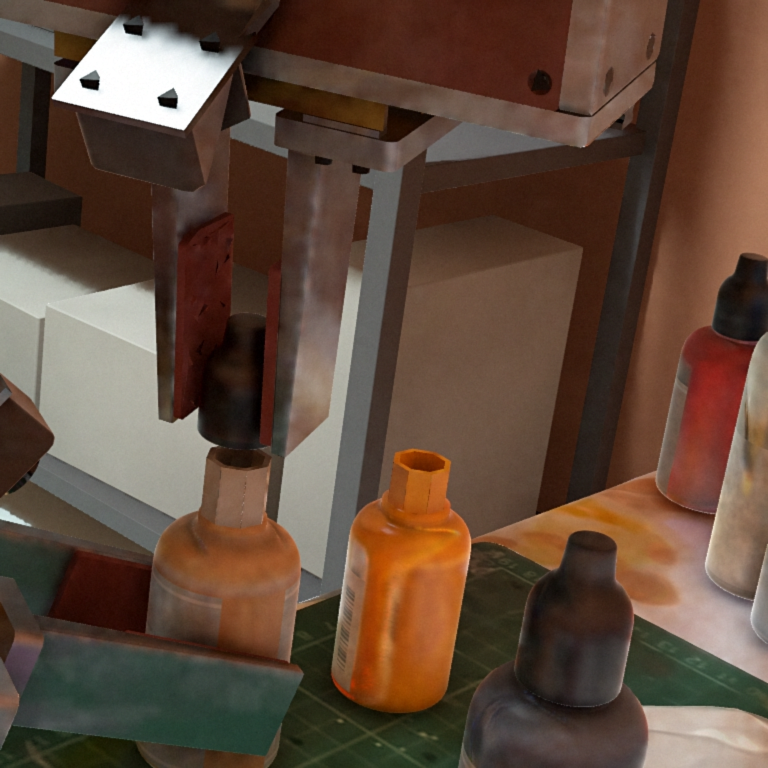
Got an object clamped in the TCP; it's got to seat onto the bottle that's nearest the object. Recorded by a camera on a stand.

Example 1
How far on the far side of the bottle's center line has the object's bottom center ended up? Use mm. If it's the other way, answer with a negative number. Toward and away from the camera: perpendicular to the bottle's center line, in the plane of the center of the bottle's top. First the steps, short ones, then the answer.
Bottom at (240, 431), bottle at (239, 456)
Gap along the axis ≈ 4.9 mm
Pushed straight on, it lands at (237, 451)
Its miss has a component of 5.7 px away from the camera
Scale that way ≈ 1.82 px/mm
Offset = 5.7 / 1.82 = 3.1 mm
=> 3.1

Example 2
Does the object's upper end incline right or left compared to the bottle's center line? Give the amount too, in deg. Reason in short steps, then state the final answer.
Bottom at (240, 431)
20 mm back along its center line: (246, 350)
If it were straight, that would be at (249, 348)
The difference has a component of 2.0 px left
At about 4.55 px/mm, that's 2.0 / 4.55 = 0.4 mm
Its upper end leans asin(0.4 / 20) = 1° that way, so its bottom points right
=> 1° left

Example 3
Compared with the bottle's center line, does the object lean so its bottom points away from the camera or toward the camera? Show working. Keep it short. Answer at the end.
Bottom at (240, 431)
20 mm back along its center line: (246, 350)
If it were straight, that would be at (249, 348)
The difference has a component of 1.7 px toward the camera
At about 1.6 px/mm, that's 1.7 / 1.6 = 1.1 mm
Its upper end leans asin(1.1 / 20) = 3° that way, so its bottom points away from the camera
=> away
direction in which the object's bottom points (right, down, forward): [-0.11, 0.90, 0.41]
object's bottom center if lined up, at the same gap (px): (241, 436)
